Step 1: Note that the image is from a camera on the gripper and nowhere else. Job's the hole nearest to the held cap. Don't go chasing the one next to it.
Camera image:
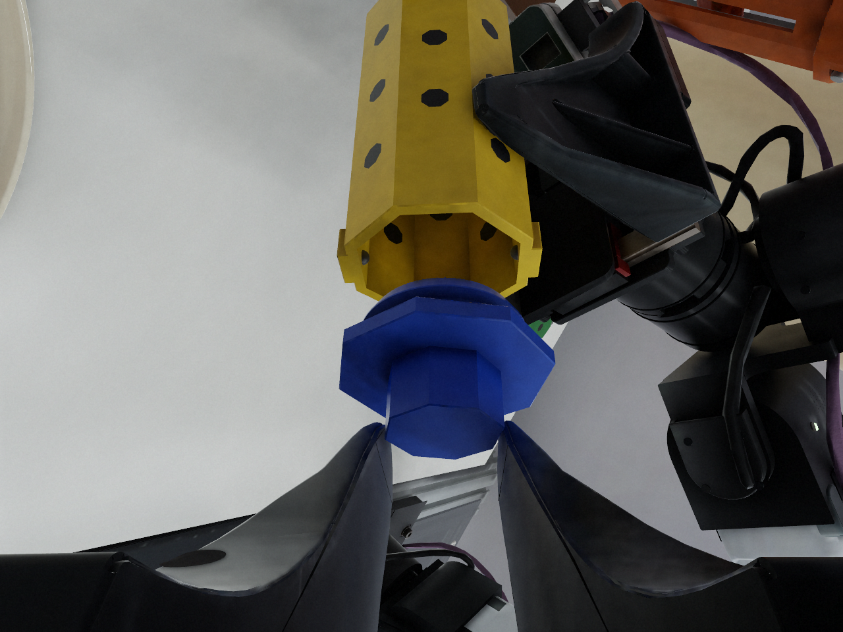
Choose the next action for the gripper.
Tilt the held cap's back end 5° away from the camera, pivoting on its leading end. Shift the held cap 1 mm left and 1 mm away from the camera. Then push it straight in.
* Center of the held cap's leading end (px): (443, 324)
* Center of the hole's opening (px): (439, 267)
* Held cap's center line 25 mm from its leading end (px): (443, 417)
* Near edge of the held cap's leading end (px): (442, 274)
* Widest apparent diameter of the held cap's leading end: 151 px
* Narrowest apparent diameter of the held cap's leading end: 90 px
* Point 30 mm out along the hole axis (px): (440, 371)
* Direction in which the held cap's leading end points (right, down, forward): [0.02, -0.79, 0.61]
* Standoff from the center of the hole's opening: 18 mm
